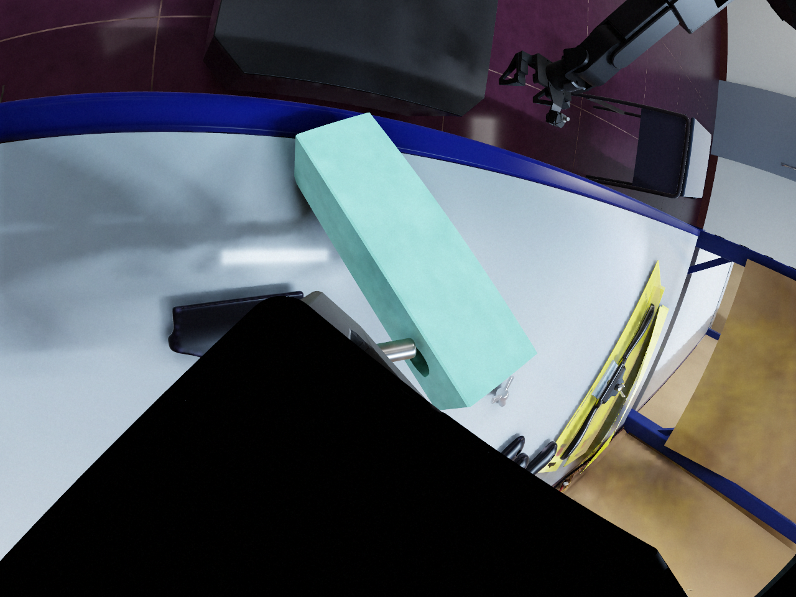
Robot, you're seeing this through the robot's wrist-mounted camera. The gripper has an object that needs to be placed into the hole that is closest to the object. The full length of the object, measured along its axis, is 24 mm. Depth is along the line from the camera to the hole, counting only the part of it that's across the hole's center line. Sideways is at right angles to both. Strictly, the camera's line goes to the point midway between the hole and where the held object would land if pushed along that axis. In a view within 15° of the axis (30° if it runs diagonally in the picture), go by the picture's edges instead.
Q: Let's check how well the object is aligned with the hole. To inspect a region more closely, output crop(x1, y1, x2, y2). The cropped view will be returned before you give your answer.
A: crop(360, 260, 500, 400)
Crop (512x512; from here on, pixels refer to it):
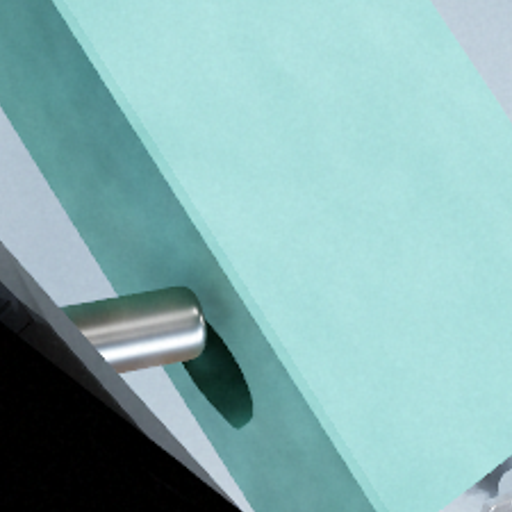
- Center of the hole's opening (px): [208, 364]
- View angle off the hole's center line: 70°

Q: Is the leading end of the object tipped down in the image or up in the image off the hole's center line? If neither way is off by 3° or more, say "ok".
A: Down
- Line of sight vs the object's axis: 69°

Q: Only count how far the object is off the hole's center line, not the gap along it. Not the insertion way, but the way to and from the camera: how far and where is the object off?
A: 5.8 mm too close to the camera

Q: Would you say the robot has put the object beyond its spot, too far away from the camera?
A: No
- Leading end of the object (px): [195, 320]
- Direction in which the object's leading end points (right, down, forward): [0.93, -0.13, 0.34]
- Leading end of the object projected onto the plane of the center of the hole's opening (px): [210, 311]
